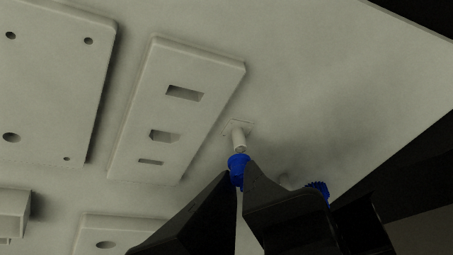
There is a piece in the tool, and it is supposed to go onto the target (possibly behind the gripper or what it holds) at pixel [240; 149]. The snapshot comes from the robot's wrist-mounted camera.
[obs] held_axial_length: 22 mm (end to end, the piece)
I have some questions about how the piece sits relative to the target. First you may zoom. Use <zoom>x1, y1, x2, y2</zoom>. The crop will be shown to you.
<zoom>180, 120, 280, 220</zoom>
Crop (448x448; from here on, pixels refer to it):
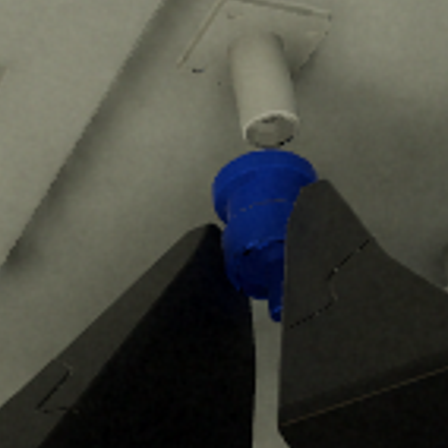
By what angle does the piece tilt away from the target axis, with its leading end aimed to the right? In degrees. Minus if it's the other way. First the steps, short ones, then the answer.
Leading end at [264, 183]
10 mm back along its center line: [273, 240]
If it were straight, that would be at [276, 245]
The difference has a component of 2.4 px to the left
At about 7.62 px/mm, that's 2.4 / 7.62 = 0.3 mm
Its tail end leans asin(0.3 / 10) = 2° that way, so its leading end points to the right
=> +2
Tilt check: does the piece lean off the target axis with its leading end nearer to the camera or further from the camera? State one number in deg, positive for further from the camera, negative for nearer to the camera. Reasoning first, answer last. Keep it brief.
If it were straight, the piece would be seen about 56° from end-on
It's seen about 49° from end-on
Its tail end leans 56 - 49 = 7° nearer to the camera, so its leading end points further from the camera
=> +7
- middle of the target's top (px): [272, 131]
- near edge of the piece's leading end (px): [257, 148]
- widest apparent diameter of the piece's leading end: 107 px
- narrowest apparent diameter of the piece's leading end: 70 px
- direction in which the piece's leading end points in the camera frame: [-0.08, -0.68, 0.73]
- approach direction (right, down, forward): [-0.13, -0.75, 0.65]
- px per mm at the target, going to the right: 7.2
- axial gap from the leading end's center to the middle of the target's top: 8.1 mm
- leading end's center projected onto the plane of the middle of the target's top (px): [255, 136]
